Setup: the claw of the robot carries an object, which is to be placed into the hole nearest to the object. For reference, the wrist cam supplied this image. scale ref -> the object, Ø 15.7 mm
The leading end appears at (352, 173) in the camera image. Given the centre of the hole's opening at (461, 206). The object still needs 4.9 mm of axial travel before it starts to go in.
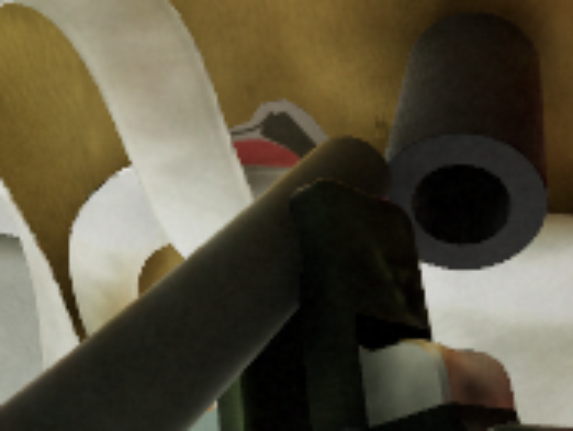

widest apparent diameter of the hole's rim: 101 px
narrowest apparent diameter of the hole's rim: 81 px
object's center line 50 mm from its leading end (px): (213, 313)
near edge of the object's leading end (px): (360, 134)
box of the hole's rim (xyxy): [410, 164, 512, 245]
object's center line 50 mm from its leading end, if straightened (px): (288, 376)
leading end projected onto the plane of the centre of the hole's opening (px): (357, 159)
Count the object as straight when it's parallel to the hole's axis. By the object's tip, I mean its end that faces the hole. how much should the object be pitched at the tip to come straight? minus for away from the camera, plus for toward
+8°
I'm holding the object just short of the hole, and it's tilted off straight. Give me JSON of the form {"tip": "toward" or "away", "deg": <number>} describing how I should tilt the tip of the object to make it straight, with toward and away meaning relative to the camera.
{"tip": "toward", "deg": 8}
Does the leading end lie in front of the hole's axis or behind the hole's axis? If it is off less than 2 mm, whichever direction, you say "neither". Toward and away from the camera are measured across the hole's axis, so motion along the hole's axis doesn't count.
in front
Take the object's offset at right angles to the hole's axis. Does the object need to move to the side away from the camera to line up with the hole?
Yes
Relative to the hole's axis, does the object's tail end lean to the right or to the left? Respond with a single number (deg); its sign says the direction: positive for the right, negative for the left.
-13
